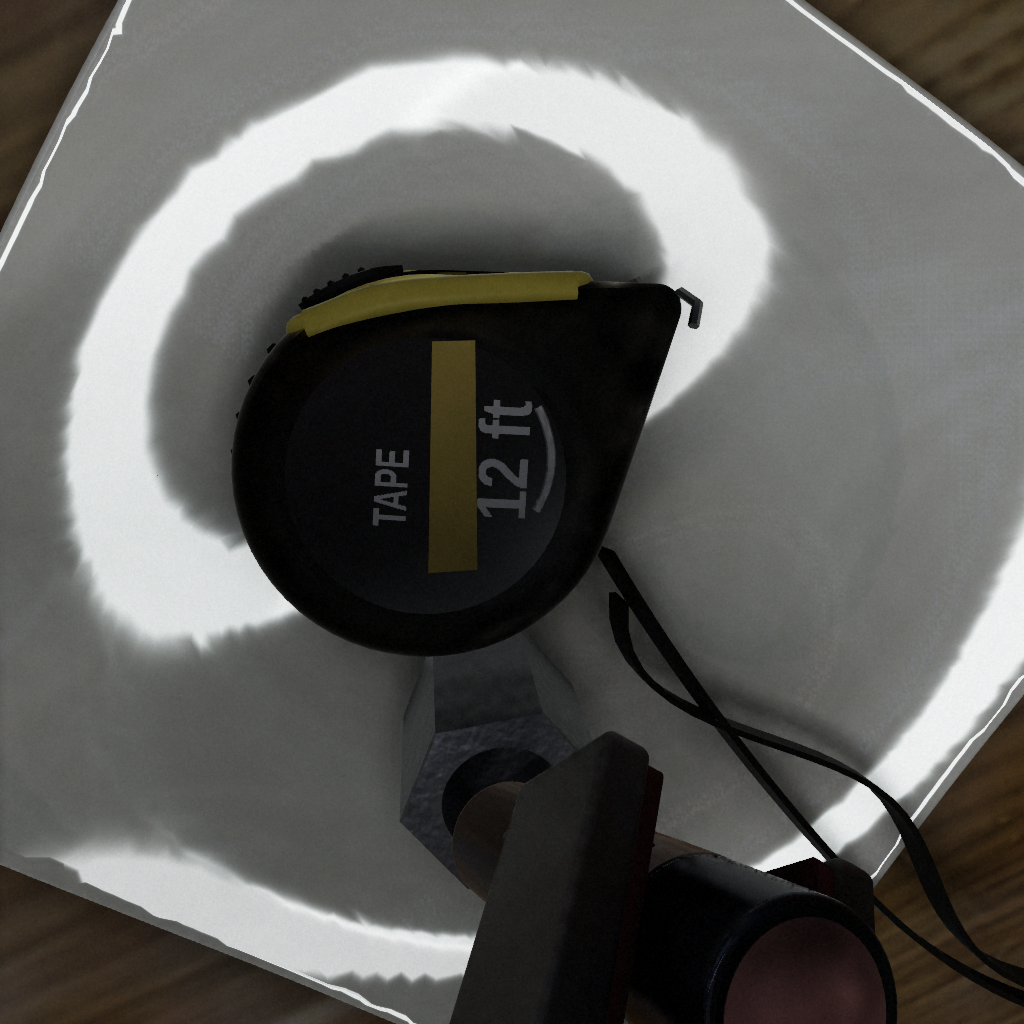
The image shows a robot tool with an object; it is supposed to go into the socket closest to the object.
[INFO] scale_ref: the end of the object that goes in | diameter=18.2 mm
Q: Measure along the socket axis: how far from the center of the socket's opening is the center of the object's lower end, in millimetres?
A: 11.0 mm
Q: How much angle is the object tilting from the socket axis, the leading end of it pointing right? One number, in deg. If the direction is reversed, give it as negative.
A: -16
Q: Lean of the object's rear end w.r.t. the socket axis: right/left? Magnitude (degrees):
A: 16 degrees right
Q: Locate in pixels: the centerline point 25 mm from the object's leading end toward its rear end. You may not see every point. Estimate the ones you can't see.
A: (564, 874)
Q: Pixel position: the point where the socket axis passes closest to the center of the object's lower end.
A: (510, 842)
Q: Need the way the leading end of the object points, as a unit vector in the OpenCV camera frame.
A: [-0.32, 0.14, 0.94]
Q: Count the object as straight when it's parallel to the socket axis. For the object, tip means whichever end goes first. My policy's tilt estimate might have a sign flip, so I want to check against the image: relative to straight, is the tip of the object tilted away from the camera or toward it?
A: The tip is tilted away from the camera.
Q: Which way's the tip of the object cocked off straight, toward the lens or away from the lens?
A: Away
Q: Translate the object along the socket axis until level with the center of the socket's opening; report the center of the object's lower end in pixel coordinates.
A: (500, 801)
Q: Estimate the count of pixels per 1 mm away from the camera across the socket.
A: 5.2
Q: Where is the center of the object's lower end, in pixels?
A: (505, 839)
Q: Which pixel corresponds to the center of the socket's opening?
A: (504, 803)
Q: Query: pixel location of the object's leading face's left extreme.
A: (450, 853)
